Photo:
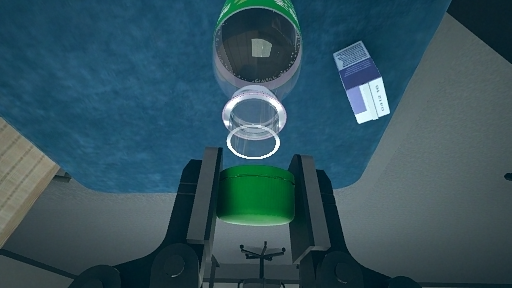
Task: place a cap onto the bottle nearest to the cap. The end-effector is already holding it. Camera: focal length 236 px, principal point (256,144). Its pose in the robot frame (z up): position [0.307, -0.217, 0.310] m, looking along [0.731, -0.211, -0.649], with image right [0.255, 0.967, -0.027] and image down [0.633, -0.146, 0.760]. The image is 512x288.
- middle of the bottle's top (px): (253,143)
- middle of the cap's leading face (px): (256,177)
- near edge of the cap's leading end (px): (257,164)
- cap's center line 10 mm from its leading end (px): (255,202)
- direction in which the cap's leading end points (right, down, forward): [0.03, -0.90, 0.43]
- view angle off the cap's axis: 73°
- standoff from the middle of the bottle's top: 19.9 mm
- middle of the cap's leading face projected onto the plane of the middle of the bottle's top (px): (257,141)
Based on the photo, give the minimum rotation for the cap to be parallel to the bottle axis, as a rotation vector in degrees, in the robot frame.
[-4, -14, 0]
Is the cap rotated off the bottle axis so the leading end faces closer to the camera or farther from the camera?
closer
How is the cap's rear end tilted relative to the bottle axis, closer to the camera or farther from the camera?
farther
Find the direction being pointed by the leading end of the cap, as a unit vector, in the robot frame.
[-0.25, 0.07, -0.97]
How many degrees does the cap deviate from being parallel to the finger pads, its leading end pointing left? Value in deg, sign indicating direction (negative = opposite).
1
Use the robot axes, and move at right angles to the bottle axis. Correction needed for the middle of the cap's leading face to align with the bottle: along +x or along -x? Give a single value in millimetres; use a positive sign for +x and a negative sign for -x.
1.0
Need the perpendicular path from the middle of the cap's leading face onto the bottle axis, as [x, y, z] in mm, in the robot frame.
[1.0, -2.4, 0.0]
